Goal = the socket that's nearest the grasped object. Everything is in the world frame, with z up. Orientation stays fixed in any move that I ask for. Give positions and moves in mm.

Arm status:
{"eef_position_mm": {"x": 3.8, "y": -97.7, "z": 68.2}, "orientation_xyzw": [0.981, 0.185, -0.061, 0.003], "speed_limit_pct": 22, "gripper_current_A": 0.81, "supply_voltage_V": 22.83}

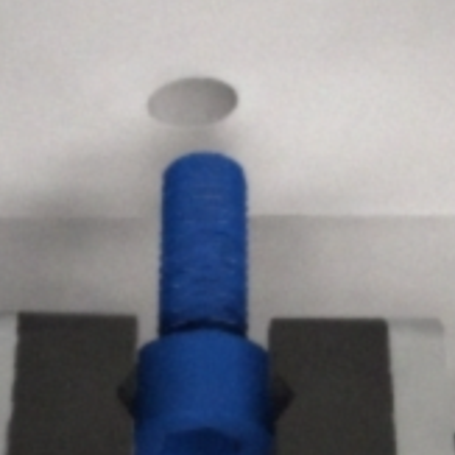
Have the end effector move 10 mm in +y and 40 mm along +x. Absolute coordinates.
{"x": 43.8, "y": -87.7, "z": 68.2}
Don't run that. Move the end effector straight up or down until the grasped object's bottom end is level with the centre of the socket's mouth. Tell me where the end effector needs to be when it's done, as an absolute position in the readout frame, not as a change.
{"x": 3.8, "y": -97.7, "z": 57.8}
